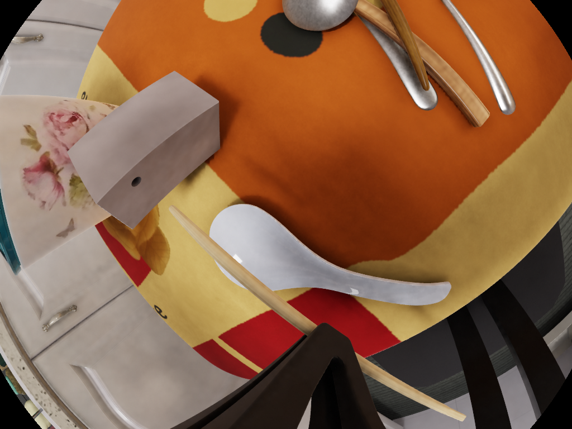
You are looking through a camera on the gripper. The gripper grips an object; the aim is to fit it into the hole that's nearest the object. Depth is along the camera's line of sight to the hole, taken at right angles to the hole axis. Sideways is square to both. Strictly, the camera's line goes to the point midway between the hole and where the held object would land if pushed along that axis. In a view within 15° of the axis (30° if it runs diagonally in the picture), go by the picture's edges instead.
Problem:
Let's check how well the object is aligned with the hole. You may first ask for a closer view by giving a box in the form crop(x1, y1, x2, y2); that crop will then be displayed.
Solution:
crop(120, 160, 240, 280)
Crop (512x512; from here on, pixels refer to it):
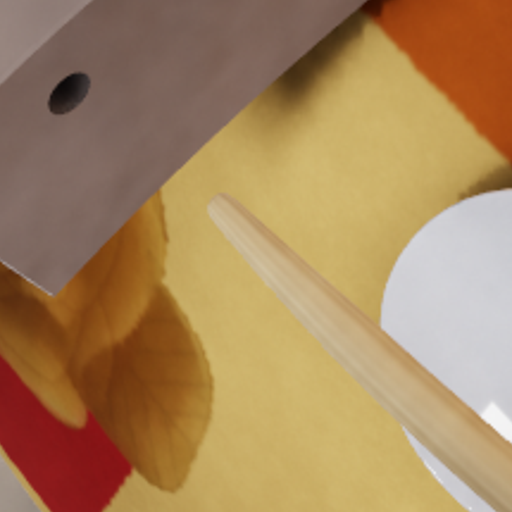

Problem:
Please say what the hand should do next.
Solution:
Shift the object 3.6 mm toward the bottom of the picture and 2.6 mm further from the camera. Then push it straight in.

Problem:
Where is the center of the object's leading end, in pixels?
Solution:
(215,201)

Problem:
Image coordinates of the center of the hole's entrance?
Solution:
(69,93)

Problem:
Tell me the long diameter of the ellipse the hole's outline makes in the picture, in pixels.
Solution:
52 px

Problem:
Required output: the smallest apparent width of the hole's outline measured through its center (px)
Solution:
30 px

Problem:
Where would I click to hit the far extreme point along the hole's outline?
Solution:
(79,104)

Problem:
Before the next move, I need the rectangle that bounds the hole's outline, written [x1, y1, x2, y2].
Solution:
[48, 72, 90, 115]

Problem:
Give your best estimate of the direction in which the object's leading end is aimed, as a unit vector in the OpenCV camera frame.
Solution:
[-0.76, -0.65, 0.04]

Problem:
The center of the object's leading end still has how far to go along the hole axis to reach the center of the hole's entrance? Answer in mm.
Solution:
21.7 mm

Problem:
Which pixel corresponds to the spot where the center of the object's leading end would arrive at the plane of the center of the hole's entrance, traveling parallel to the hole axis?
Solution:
(85,56)
